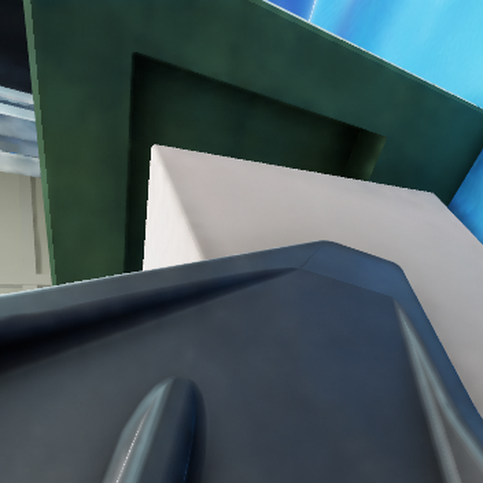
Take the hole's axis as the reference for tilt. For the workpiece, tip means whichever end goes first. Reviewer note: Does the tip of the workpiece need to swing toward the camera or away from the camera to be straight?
The tip needs to swing 6° away from the camera.

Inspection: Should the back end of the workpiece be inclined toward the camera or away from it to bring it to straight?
The back end should be inclined 6° toward the camera.

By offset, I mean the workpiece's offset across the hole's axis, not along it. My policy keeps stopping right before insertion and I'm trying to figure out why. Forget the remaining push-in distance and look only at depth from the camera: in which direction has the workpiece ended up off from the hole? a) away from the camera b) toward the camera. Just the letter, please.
a

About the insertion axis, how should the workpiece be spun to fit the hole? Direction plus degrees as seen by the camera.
CW 2°

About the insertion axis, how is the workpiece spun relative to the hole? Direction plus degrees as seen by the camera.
CCW 2°

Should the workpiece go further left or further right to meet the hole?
right

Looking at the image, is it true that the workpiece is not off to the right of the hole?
Yes

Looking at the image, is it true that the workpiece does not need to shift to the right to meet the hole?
No
